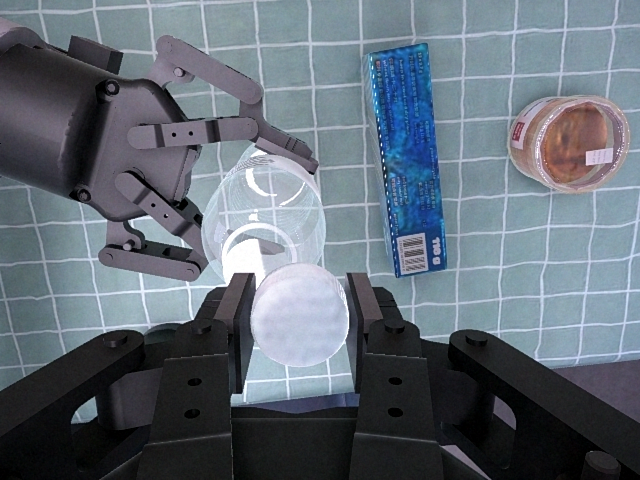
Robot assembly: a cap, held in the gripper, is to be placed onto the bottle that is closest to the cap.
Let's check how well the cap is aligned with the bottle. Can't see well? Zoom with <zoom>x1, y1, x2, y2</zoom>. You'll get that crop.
<zoom>130, 150, 420, 440</zoom>
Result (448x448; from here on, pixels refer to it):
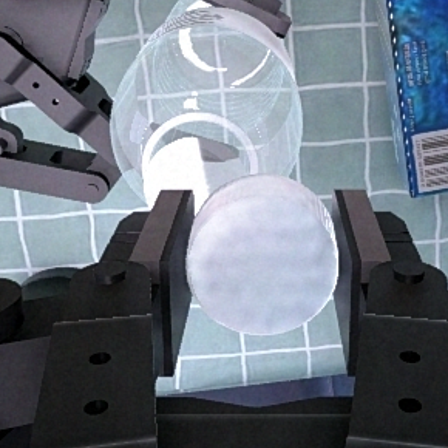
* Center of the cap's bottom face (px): (262, 240)
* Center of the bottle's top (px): (196, 187)
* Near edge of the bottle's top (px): (200, 136)
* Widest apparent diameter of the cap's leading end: 144 px
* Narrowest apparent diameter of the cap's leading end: 131 px
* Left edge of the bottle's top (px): (142, 182)
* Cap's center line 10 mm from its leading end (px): (262, 261)
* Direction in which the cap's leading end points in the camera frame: [-0.04, -0.29, 0.96]
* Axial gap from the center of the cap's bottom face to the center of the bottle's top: 30 mm
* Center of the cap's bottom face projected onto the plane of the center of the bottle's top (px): (261, 188)
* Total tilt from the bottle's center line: 1 degree
